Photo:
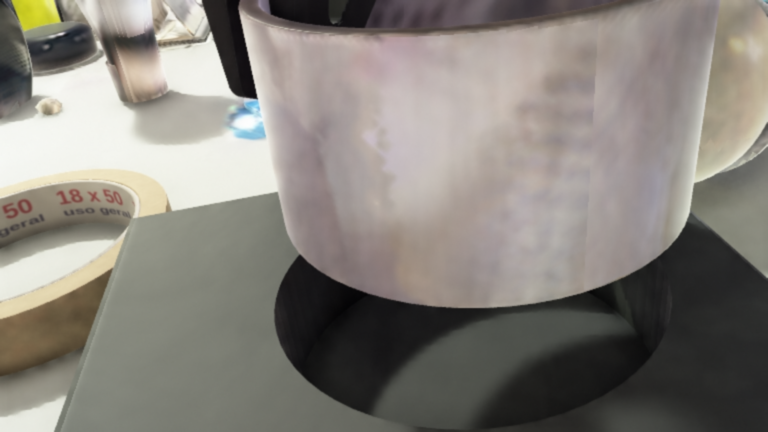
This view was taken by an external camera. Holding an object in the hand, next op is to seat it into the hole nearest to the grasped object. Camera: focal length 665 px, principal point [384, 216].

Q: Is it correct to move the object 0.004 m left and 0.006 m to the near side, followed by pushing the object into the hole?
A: Yes. It's already straight, so go ahead.

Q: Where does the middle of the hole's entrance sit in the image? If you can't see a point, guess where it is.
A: [464, 278]

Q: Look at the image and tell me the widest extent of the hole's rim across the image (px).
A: 398 px

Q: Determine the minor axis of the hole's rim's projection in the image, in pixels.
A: 243 px

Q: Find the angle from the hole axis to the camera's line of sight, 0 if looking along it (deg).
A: 53°

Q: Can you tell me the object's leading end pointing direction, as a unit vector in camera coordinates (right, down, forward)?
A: [0.11, 0.86, 0.50]

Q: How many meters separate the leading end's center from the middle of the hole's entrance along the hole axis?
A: 0.018 m

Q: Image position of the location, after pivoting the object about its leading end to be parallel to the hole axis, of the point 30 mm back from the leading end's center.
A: [468, 43]

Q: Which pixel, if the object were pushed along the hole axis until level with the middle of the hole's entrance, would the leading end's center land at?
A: [482, 260]

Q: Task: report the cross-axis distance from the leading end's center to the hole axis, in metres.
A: 0.008 m
